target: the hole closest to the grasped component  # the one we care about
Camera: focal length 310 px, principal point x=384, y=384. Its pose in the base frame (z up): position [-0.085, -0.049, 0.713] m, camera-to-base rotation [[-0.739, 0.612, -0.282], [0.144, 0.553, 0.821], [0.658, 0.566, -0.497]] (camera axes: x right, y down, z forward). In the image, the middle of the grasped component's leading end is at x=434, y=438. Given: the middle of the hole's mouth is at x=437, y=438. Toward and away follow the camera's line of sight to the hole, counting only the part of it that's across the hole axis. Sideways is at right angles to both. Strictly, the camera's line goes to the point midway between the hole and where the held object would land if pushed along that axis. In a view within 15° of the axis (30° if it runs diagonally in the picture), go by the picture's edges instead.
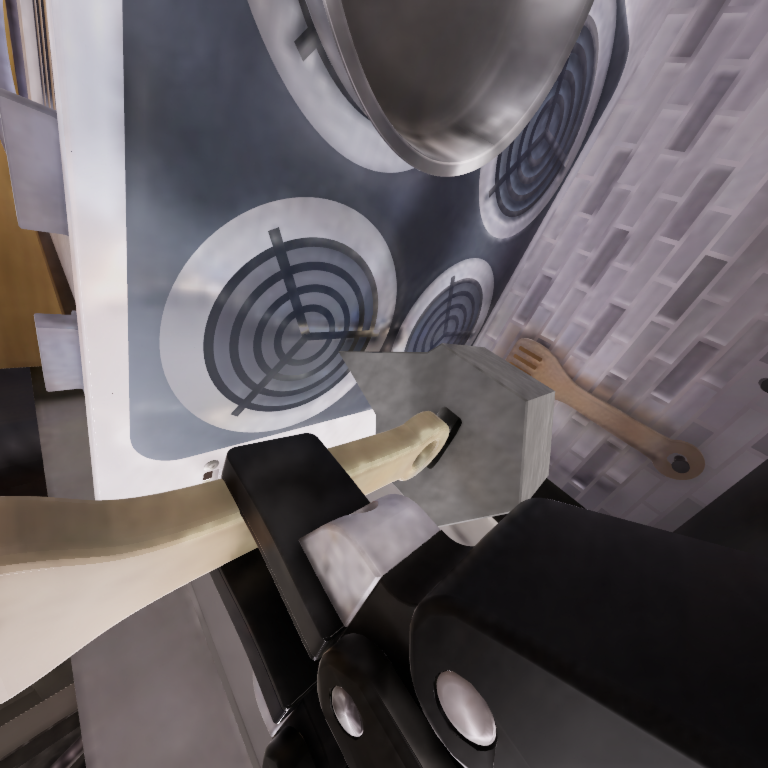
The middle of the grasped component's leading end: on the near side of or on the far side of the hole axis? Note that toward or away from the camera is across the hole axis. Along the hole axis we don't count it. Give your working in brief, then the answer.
Leading end at x=434, y=438, hole at x=437, y=438
Gap along the axis ≈ 5.3 mm
Pushed straight in, it lands at x=441, y=436
Its miss has a component of 4.5 px to the near side
Scale that way ≈ 1.99 px/mm
Offset = 4.5 / 1.99 = 2.3 mm
So: near side
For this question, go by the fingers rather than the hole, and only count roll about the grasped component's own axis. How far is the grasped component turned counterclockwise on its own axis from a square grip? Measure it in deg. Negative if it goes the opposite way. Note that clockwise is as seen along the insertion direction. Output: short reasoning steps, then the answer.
Across its leading end, its midline runs from x=426, y=431 to x=443, y=447
Square in the fingers, that would run from x=426, y=431 to x=443, y=446
So it's rolled about 1° clockwise
So: -1
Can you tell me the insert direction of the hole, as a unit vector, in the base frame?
[-0.72, 0.70, 0.00]
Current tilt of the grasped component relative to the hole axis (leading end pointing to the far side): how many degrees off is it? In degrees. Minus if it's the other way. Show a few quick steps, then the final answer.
Leading end at x=434, y=438
50 mm back along its center line: x=345, y=470
If it were straight, that would be at x=348, y=471
The difference has a component of 1.6 px to the far side
At about 2.29 px/mm, that's 1.6 / 2.29 = 0.7 mm
Its tail end leans asin(0.7 / 50) = 1° that way, so its leading end points to the near side
So: -1
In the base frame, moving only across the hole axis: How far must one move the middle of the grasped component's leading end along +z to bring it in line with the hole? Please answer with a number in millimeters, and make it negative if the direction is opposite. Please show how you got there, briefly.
Move toward the bottom of the picture ≈ 0.2 mm, along [0.36, 0.37, 0.85]
Move to the far side ≈ 2.3 mm, along [0.59, 0.61, -0.52]
z: 0.2 × 0.85 + 2.3 × -0.52 = -1.0 mm
So: -1.0
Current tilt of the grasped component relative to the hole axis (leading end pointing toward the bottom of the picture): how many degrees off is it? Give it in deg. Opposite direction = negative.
1
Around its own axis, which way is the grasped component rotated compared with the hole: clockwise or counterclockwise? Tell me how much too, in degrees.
1° clockwise
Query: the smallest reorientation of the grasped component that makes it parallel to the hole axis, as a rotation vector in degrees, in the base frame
[-1, -1, 0]
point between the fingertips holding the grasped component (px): x=258, y=487
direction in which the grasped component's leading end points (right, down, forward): [0.65, -0.05, 0.76]
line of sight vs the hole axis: 32°
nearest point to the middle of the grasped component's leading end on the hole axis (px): x=430, y=440
